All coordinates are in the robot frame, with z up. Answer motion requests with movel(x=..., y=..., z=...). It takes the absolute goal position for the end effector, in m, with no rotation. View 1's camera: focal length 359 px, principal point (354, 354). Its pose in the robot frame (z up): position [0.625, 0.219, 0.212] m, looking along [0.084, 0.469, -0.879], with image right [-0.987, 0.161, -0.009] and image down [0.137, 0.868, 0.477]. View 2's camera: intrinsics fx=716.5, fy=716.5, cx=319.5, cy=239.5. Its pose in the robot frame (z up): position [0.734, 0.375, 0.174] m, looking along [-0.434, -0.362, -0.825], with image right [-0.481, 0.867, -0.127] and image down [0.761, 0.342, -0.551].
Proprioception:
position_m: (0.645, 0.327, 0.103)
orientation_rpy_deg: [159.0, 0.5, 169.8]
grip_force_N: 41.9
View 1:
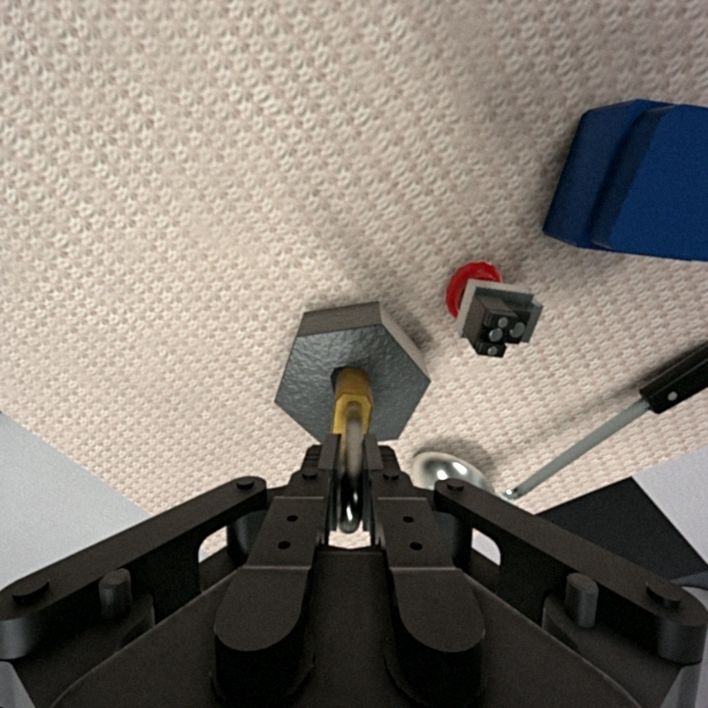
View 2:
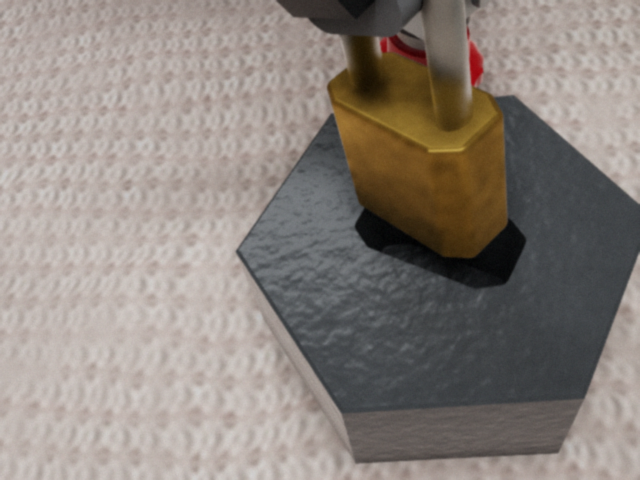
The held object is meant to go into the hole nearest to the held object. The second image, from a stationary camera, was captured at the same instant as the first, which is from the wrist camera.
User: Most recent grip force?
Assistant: 41.9 N

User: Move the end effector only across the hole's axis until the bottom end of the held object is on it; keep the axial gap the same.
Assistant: movel(x=0.646, y=0.330, z=0.103)

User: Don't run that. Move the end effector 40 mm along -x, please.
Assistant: movel(x=0.605, y=0.327, z=0.103)
